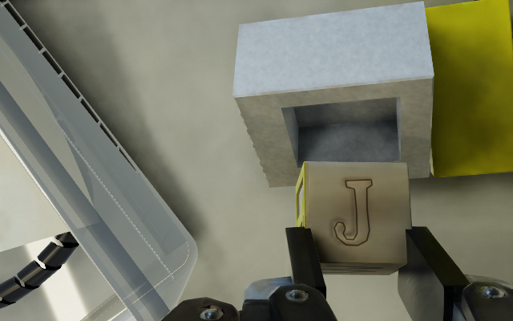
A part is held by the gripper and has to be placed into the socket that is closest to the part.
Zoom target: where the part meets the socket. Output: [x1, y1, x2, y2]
[220, 30, 490, 300]
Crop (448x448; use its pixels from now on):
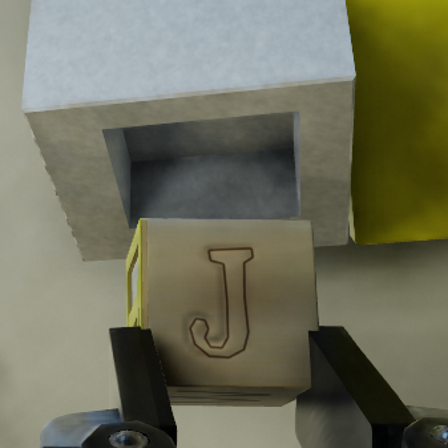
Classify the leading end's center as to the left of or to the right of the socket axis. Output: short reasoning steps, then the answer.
Leading end at (212, 241), socket at (206, 175)
Gap along the axis ≈ 12.9 mm
Pushed straight in, it lands at (210, 184)
Its miss has a component of 3.6 px right
Scale that way ≈ 5.21 px/mm
Offset = 3.6 / 5.21 = 0.7 mm
Answer: Right
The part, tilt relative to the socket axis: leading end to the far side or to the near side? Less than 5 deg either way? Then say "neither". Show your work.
If it were straight, the part would be seen about 59° from end-on
It's seen about 74° from end-on
Its back end leans 74 - 59 = 15° to the far side, so its leading end points to the near side
Answer: Near side
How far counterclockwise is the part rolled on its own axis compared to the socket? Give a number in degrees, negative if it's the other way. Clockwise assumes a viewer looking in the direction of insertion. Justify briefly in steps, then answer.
Across its leading end, its midline runs from (131, 240) to (293, 242)
Matched to the socket, that would run from (132, 245) to (295, 237)
So it's rolled about 13° clockwise
Answer: -13
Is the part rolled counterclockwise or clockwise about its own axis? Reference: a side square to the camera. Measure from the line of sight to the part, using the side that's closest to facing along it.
Clockwise
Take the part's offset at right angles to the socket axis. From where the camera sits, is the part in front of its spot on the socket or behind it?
behind
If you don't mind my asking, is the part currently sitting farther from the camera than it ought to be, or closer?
farther
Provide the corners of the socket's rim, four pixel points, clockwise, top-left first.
(99, 129), (299, 110), (302, 216), (129, 228)
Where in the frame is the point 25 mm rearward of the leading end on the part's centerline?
(217, 374)
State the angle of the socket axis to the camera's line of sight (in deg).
55 deg
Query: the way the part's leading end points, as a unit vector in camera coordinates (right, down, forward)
[0.01, -0.95, 0.30]
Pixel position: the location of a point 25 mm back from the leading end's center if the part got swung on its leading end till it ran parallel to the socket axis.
(216, 364)
